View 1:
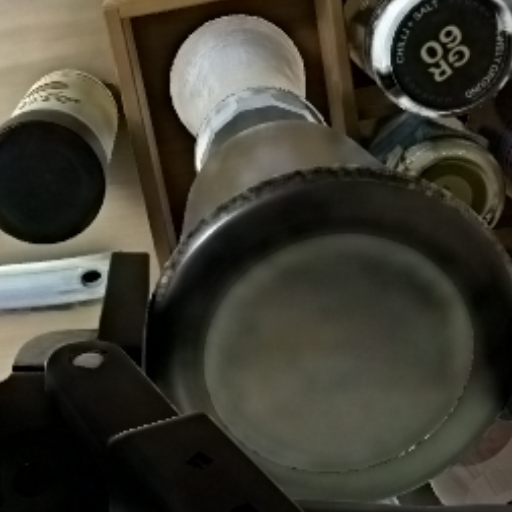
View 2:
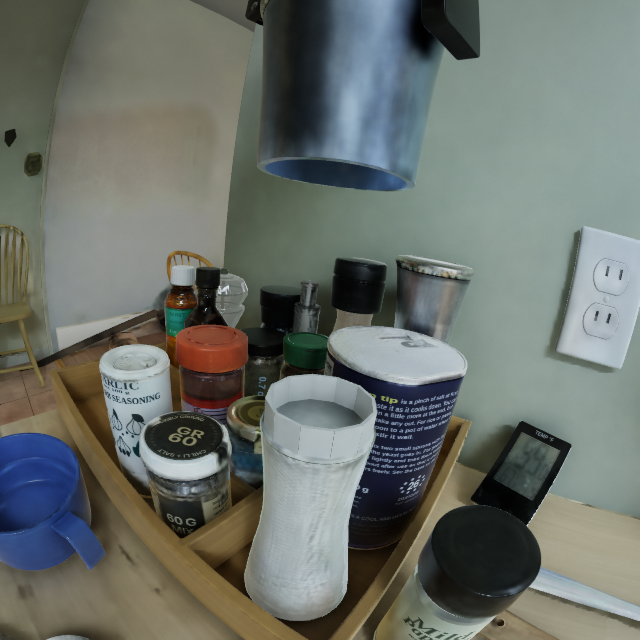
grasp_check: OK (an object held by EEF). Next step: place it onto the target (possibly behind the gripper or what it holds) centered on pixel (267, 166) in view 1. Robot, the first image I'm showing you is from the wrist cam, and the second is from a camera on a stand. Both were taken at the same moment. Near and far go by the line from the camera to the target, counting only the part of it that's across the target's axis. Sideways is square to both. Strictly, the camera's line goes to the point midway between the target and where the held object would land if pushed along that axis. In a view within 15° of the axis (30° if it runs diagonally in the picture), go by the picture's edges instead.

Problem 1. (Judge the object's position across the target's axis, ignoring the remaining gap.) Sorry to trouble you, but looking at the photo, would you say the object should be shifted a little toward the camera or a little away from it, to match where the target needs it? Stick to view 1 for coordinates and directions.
away
